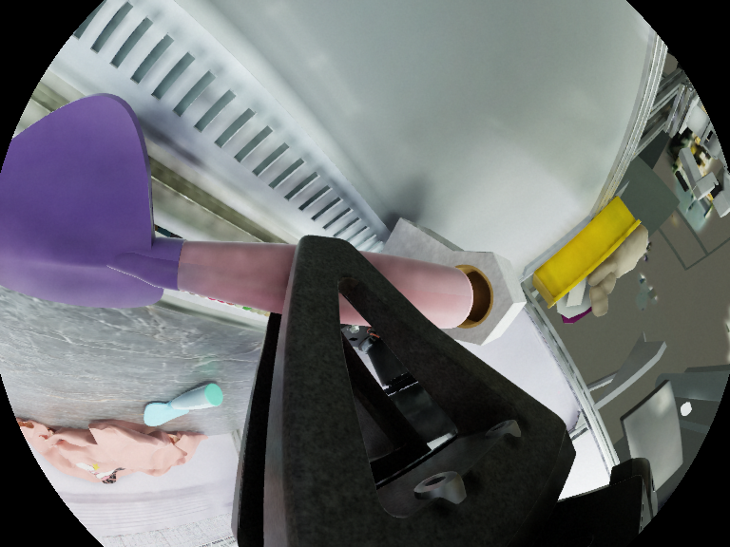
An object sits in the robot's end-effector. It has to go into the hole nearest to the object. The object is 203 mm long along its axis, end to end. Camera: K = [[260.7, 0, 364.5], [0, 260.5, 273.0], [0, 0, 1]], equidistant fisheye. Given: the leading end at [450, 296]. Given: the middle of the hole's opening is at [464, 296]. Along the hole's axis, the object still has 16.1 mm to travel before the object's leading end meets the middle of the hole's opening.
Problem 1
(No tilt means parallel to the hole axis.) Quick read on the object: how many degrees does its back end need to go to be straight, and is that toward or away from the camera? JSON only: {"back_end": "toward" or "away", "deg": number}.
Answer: {"back_end": "toward", "deg": 11}
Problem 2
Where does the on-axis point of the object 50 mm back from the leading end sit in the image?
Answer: [355, 293]
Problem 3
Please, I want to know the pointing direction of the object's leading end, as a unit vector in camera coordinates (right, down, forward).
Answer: [0.83, 0.08, 0.56]
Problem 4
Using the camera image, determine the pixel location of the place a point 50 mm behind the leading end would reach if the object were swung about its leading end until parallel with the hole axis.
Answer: [375, 295]
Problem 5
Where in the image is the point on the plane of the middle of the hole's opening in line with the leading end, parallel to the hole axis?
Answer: [464, 296]
